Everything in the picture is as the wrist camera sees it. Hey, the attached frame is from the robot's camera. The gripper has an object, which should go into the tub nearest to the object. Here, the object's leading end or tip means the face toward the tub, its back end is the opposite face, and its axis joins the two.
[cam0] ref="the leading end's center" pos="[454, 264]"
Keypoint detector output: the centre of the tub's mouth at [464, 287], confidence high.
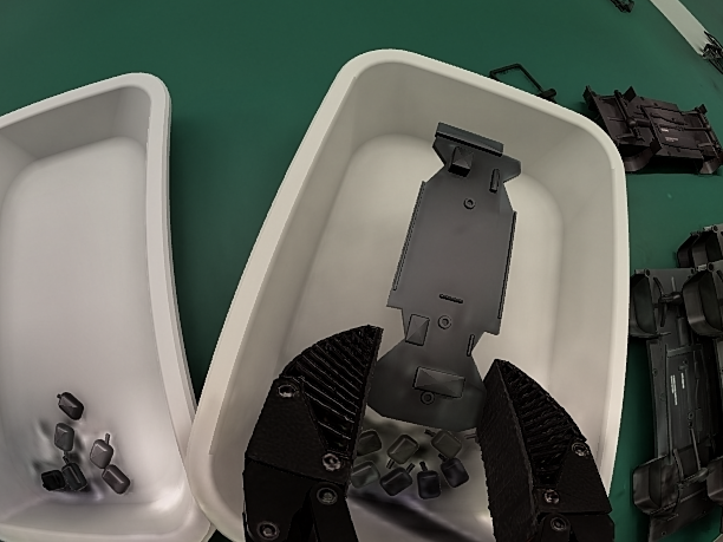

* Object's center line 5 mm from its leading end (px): [458, 261]
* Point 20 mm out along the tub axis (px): [480, 274]
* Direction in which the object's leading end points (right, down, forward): [-0.23, 0.44, 0.87]
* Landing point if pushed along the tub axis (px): [449, 271]
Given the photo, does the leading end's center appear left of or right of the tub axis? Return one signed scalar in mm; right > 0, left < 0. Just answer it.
-7.1
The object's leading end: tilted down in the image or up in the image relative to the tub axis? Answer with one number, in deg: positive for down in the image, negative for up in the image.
0
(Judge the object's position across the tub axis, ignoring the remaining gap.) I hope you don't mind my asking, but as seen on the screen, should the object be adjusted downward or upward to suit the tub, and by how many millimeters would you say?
Downward, 7.2 mm
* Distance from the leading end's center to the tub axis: 10.1 mm
